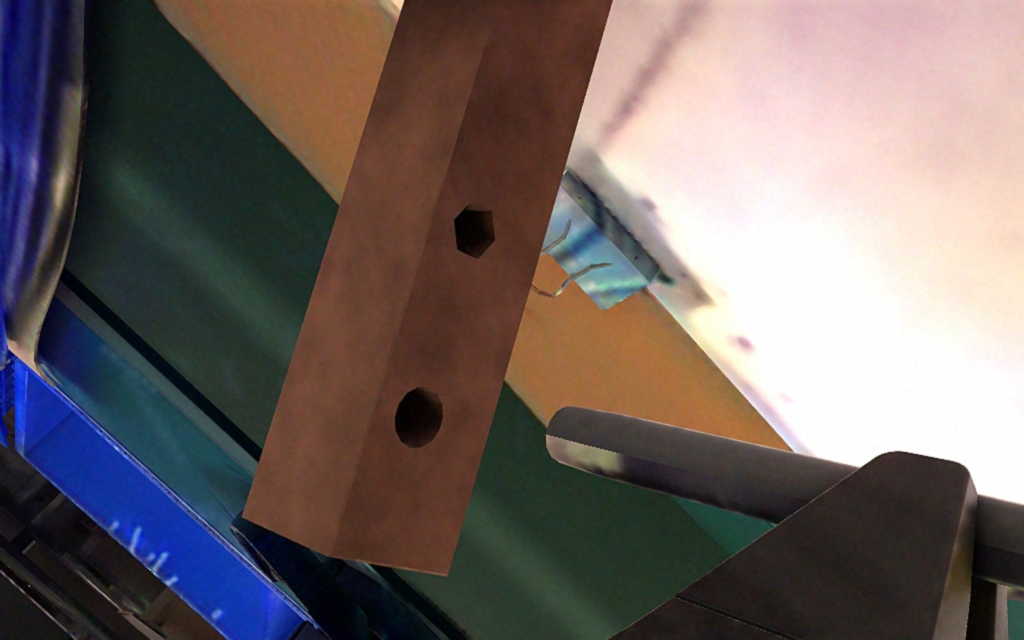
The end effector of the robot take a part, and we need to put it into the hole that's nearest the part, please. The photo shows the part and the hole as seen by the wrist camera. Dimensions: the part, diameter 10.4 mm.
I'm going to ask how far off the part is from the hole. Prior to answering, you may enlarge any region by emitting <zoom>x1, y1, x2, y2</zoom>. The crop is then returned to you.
<zoom>270, 60, 850, 640</zoom>
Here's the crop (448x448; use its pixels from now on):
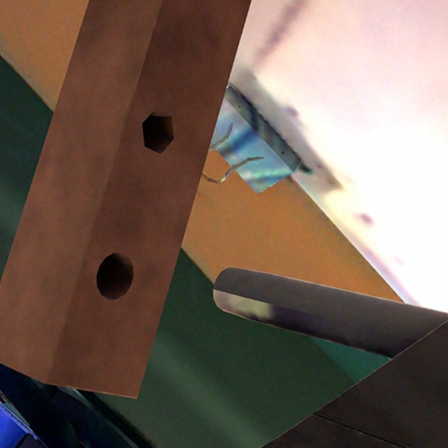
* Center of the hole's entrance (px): [115, 276]
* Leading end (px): [225, 288]
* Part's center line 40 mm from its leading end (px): [378, 325]
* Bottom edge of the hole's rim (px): [109, 299]
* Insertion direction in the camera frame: [-0.69, -0.10, 0.71]
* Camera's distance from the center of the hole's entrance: 19.8 cm
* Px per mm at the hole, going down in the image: 4.2
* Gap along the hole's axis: 32 mm
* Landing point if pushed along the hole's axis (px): [128, 264]

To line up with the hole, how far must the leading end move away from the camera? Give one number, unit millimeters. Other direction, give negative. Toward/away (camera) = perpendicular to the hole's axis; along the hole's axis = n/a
-3

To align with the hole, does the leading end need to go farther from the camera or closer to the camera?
Closer

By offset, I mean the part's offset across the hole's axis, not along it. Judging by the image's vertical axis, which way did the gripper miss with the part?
Up

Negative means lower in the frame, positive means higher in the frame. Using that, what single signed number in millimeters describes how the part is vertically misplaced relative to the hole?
+4 mm

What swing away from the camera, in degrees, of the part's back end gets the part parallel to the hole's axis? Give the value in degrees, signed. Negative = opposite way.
4.5
